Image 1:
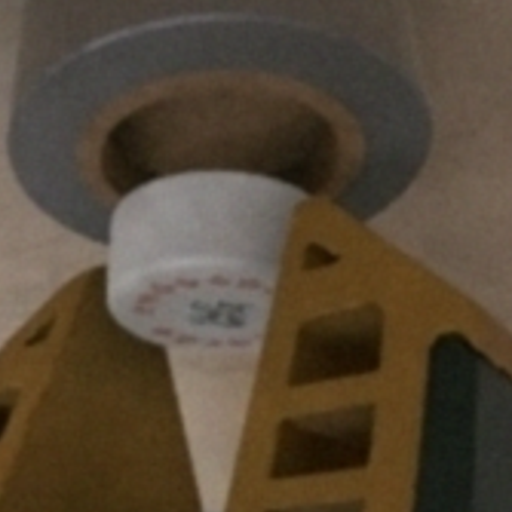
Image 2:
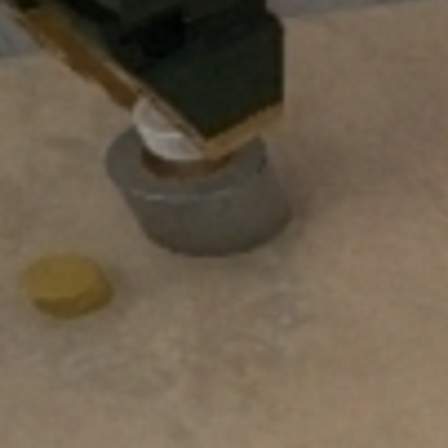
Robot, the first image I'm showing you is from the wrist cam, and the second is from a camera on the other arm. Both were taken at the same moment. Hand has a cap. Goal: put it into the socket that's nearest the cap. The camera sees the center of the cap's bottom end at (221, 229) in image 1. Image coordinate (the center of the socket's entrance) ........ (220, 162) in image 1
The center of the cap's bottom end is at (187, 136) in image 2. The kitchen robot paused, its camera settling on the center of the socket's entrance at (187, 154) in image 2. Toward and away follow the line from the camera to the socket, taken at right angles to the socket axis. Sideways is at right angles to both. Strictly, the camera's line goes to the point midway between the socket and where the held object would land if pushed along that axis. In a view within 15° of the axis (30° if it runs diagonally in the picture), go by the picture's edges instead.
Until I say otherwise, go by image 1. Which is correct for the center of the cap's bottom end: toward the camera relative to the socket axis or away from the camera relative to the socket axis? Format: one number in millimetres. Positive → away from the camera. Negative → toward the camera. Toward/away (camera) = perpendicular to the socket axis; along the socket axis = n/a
+4

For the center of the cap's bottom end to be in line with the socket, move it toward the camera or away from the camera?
toward
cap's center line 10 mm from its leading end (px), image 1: (219, 294)
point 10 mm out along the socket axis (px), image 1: (223, 223)
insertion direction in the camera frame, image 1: [-0.07, -0.85, 0.52]
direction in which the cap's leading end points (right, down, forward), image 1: [0.00, -0.85, 0.52]
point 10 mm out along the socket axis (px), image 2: (176, 134)
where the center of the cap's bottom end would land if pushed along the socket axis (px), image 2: (196, 154)
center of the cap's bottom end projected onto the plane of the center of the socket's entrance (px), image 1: (218, 176)
